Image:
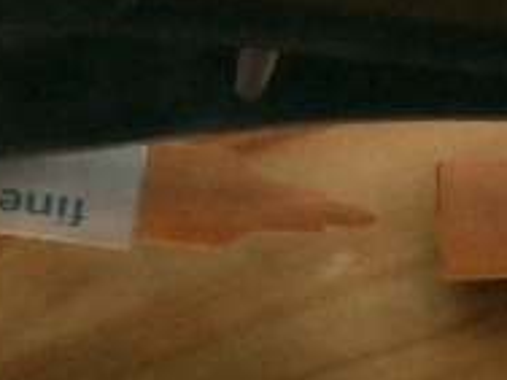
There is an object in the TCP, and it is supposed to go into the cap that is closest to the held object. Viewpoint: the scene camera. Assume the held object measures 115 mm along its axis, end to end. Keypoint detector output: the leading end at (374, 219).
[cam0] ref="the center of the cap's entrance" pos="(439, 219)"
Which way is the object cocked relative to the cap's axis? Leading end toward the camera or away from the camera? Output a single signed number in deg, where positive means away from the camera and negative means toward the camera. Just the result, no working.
8.6
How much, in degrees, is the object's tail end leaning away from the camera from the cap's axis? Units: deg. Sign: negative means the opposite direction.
-8.6
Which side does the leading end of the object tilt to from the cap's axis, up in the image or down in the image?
Down
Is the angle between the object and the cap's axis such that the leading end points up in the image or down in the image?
Down
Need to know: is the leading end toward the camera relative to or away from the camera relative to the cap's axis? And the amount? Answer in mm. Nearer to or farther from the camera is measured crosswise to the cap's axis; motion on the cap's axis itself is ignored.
Hard to tell from this view: probably between 9 mm toward and 13 mm away. A closer look or another angle would help.
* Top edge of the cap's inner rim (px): (438, 166)
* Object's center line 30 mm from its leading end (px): (80, 181)
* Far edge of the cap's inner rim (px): (442, 219)
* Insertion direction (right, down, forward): [1.00, -0.03, -0.08]
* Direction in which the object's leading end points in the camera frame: [0.99, 0.12, 0.07]
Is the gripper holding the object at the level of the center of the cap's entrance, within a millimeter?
No
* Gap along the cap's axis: 6 mm
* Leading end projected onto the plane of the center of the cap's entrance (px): (438, 216)
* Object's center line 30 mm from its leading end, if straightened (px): (81, 229)
